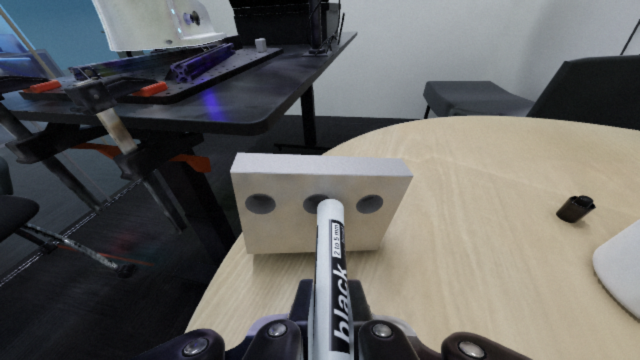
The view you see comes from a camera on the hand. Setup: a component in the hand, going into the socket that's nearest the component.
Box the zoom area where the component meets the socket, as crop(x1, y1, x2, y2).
crop(230, 150, 390, 310)
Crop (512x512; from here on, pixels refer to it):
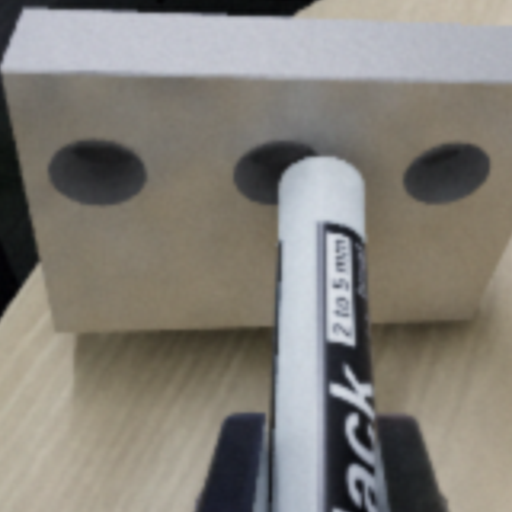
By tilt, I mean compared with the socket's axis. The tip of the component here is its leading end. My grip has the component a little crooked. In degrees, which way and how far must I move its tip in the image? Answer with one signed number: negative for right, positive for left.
8°
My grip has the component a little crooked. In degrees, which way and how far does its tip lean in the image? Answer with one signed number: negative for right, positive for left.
-8°
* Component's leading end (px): x=321, y=185
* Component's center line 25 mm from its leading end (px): x=321, y=280
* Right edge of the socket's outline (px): x=324, y=167
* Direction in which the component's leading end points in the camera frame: [0.04, -0.63, 0.78]
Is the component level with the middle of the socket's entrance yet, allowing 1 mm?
No
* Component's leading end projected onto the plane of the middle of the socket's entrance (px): x=318, y=170
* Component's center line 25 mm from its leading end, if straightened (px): x=339, y=280
